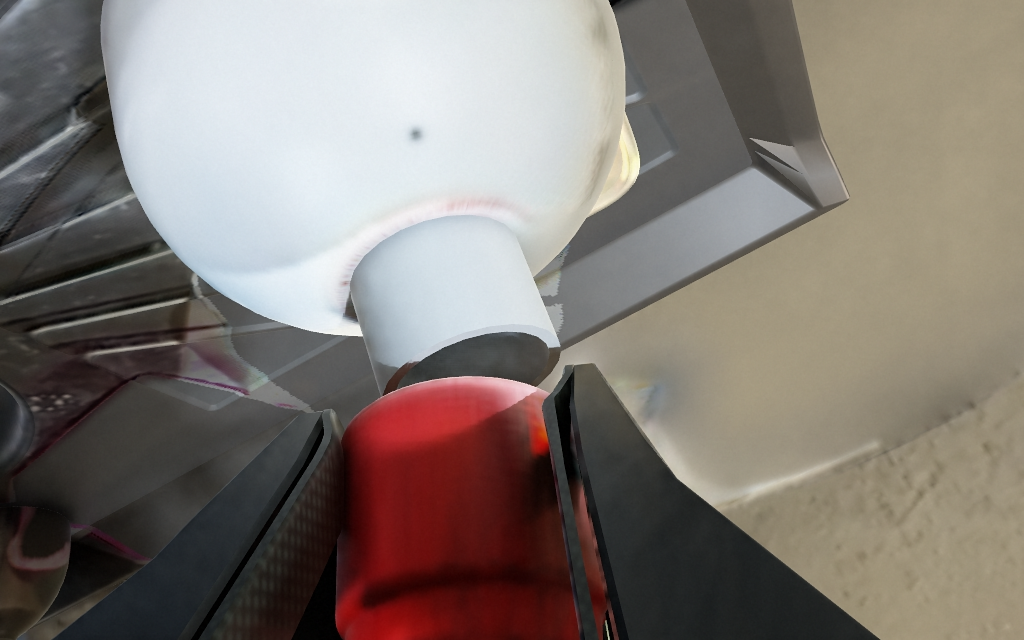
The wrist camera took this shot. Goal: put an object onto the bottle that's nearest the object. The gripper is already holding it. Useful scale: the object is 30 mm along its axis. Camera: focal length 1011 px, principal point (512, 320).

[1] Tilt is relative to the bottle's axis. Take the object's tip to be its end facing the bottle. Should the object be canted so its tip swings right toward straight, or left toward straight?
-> Left
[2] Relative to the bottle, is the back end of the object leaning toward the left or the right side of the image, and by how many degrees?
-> Toward the left side, 13 degrees
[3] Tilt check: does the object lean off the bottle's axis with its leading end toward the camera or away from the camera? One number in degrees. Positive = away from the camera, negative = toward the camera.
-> +8
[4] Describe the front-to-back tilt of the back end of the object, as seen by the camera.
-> Leaning toward the camera
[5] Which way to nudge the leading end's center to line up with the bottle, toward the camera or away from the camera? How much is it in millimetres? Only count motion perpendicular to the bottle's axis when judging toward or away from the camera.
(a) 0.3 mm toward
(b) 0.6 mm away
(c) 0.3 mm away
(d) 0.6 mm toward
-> b
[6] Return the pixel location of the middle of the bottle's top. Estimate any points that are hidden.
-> (473, 377)
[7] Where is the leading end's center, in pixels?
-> (462, 436)
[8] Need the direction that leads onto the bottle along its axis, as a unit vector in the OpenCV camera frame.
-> [-0.32, -0.82, 0.48]
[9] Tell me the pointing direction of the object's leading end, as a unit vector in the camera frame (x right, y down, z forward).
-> [-0.08, -0.80, 0.59]
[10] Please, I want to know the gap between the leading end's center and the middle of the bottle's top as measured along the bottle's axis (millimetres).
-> 7.1 mm
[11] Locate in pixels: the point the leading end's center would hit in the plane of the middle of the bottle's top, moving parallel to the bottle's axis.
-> (445, 384)
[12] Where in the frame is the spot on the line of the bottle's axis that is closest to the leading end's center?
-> (491, 428)
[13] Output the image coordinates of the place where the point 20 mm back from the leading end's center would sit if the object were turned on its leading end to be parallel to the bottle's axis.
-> (517, 600)
